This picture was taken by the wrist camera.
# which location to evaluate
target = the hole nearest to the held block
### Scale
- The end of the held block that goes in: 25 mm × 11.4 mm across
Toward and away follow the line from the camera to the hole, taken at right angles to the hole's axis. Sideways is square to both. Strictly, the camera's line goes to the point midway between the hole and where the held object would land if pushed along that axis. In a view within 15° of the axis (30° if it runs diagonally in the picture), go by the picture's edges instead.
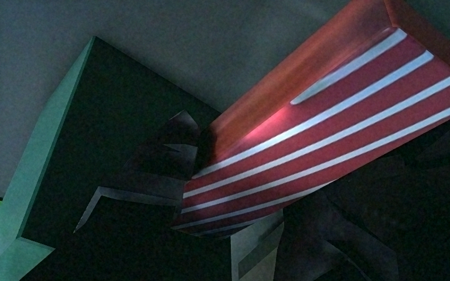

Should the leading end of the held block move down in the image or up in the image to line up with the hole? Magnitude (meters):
0.002 m up
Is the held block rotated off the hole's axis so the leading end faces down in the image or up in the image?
up
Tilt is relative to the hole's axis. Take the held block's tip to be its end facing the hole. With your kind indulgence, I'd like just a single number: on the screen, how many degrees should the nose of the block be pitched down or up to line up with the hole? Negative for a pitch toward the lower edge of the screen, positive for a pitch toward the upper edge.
-2°
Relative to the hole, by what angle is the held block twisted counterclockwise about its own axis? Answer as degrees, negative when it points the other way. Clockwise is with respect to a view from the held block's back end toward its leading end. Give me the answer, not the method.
+3
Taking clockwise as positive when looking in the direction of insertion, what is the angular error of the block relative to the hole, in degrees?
-3°
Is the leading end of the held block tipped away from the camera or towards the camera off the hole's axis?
away
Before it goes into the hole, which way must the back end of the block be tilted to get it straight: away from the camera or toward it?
The back end must be tilted 8° away from the camera.
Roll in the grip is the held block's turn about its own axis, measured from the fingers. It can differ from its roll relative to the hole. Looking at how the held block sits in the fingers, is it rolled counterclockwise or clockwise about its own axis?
counterclockwise
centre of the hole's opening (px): (170, 210)
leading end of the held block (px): (181, 213)
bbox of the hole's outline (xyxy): [119, 166, 212, 252]
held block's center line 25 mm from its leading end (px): (236, 175)
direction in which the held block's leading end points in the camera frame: [-0.59, 0.47, 0.66]
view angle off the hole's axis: 46°
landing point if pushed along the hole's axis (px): (175, 217)
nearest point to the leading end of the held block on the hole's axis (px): (176, 205)
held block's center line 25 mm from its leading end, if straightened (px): (241, 167)
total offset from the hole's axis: 0.002 m
